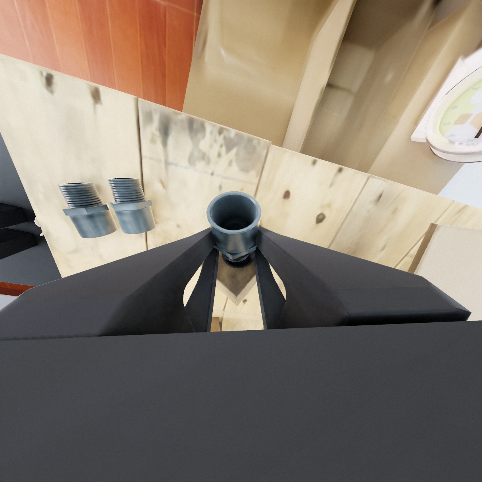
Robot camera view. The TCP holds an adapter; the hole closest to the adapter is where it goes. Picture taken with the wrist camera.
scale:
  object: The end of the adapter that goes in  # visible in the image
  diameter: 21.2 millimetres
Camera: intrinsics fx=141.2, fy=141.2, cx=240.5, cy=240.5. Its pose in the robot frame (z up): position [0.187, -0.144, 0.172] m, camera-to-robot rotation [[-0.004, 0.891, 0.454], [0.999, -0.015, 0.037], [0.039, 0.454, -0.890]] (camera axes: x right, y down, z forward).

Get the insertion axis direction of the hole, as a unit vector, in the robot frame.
[0.91, 0.02, -0.41]
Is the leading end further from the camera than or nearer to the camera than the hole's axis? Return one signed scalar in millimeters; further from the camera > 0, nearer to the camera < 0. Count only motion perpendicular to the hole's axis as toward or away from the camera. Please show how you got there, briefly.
Leading end at (236, 249), hole at (238, 253)
Gap along the axis ≈ 5.4 mm
Pushed straight in, it lands at (236, 253)
Its miss has a component of 0.1 px further from the camera
Scale that way ≈ 1.11 px/mm
Offset = 0.1 / 1.11 = 0.1 mm
Final answer: 0.1
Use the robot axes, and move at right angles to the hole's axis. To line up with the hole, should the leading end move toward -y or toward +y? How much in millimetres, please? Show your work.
Move to the right ≈ 1.8 mm, along [-0.02, 1.00, 0.00]
Move further from the camera ≈ -0.1 mm, along [-0.41, -0.01, -0.91]
y: 1.8 × 1.0 + -0.1 × -0.01 = 1.8 mm
Final answer: 1.8 mm +y
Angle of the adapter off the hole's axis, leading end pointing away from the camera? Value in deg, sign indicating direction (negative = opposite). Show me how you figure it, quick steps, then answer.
Leading end at (236, 249)
30 mm back along its center line: (234, 225)
If it were straight, that would be at (234, 218)
The difference has a component of 6.5 px nearer to the camera
At about 1.27 px/mm, that's 6.5 / 1.27 = 5.1 mm
Its back end leans asin(5.1 / 30) = 10° that way, so its leading end points further from the camera
Final answer: 10
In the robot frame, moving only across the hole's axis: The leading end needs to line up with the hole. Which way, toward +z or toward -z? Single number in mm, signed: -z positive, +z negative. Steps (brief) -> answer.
Move to the right ≈ 1.8 mm, along [-0.02, 1.00, 0.00]
Move further from the camera ≈ -0.1 mm, along [-0.41, -0.01, -0.91]
z: 1.8 × 0.0 + -0.1 × -0.91 = 0.1 mm
Final answer: -0.1
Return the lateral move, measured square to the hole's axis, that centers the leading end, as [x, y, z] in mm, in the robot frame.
[0.0, 1.8, 0.1]
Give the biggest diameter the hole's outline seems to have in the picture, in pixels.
30
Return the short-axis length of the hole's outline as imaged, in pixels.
25
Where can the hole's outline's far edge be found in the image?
(238, 241)
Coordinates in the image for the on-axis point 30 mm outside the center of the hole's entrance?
(238, 225)
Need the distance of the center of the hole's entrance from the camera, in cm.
10.7 cm
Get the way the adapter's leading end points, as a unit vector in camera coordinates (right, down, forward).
[-0.01, 0.48, 0.88]
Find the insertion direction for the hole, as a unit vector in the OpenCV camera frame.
[0.00, 0.62, 0.78]
